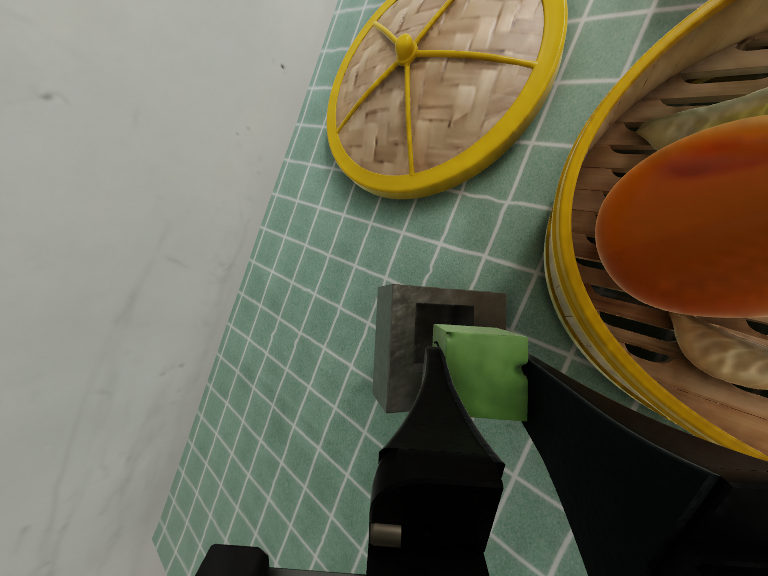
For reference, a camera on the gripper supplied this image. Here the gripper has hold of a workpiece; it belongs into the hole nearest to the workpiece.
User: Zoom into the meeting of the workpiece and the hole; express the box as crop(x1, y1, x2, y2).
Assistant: crop(370, 300, 550, 480)
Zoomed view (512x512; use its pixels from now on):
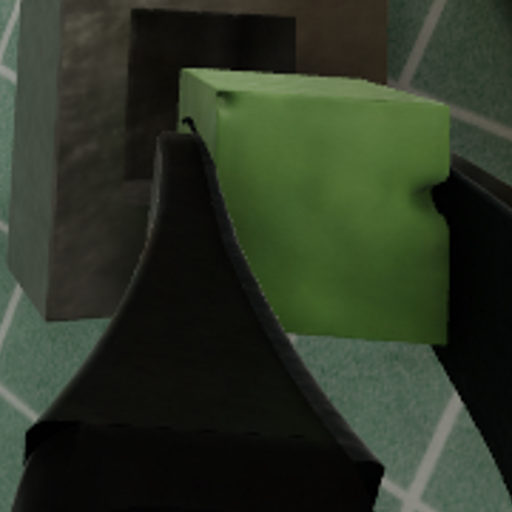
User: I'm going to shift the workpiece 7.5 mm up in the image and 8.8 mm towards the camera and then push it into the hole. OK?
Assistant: Not yet. Swing the workpiece's back end 6 deg up in the image and 17 deg away from the camera, pivoting on its leading end. Then make that move, and push it straight in.
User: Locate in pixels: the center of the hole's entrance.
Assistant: (214, 107)
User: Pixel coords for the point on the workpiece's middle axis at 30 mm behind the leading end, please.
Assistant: (332, 214)
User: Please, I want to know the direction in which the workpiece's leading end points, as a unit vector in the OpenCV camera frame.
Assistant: [0.01, 0.05, 1.00]
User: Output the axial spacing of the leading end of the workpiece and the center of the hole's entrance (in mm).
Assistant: 8.2 mm
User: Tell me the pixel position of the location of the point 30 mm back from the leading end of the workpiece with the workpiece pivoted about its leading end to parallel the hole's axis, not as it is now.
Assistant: (390, 210)
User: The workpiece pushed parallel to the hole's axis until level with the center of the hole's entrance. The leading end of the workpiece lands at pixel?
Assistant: (241, 155)
